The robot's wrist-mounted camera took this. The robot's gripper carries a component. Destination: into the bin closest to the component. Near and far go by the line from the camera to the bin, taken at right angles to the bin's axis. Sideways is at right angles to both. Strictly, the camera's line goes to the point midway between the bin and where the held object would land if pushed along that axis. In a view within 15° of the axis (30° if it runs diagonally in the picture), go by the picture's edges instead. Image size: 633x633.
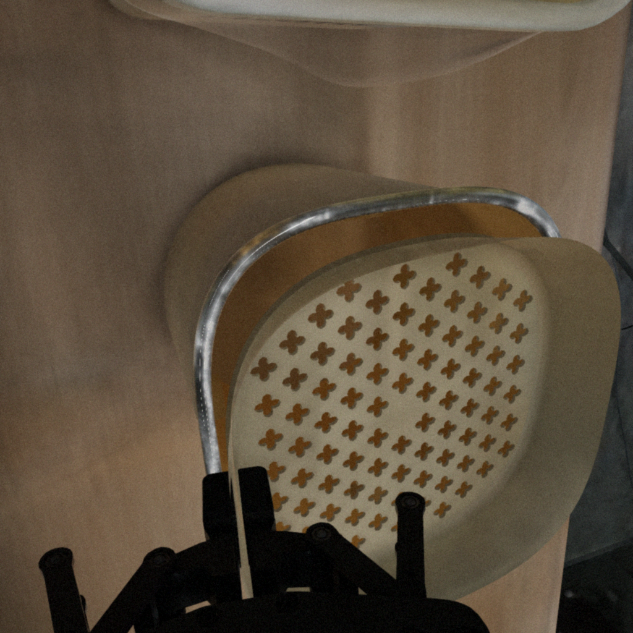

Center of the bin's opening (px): (403, 399)
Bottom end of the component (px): (399, 413)
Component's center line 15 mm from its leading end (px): (423, 438)
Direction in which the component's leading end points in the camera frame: [-0.40, -0.40, 0.82]
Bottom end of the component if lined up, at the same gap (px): (416, 412)
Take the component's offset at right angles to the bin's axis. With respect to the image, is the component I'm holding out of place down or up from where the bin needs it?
down
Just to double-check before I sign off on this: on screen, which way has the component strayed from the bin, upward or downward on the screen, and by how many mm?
Downward, 4.3 mm
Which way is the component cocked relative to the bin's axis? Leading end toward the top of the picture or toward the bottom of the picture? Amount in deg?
0 degrees
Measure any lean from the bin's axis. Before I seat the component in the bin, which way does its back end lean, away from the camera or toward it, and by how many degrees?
Away from the camera, by 5 degrees.
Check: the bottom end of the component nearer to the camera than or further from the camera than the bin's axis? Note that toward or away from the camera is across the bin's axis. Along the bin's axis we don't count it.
Nearer
